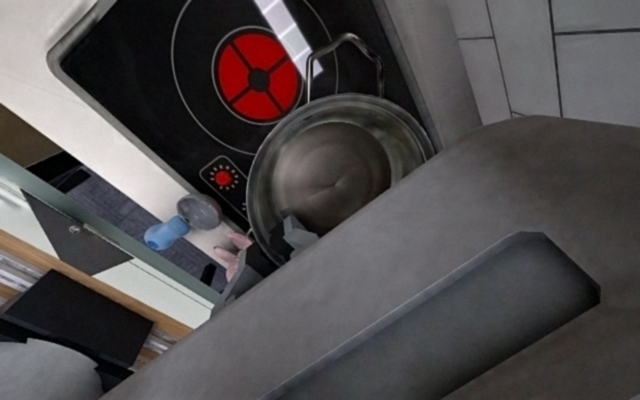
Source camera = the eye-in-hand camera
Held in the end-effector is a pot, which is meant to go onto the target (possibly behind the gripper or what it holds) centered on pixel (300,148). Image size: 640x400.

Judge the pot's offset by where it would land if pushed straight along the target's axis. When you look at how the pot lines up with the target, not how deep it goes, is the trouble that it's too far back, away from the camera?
Yes

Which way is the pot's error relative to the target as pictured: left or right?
Right

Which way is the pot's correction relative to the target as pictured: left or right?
Left

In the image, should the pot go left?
Yes

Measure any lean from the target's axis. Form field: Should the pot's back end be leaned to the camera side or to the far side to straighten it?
The back end should be leaned 11° to the far side.

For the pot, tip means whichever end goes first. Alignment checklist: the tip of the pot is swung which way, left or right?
left
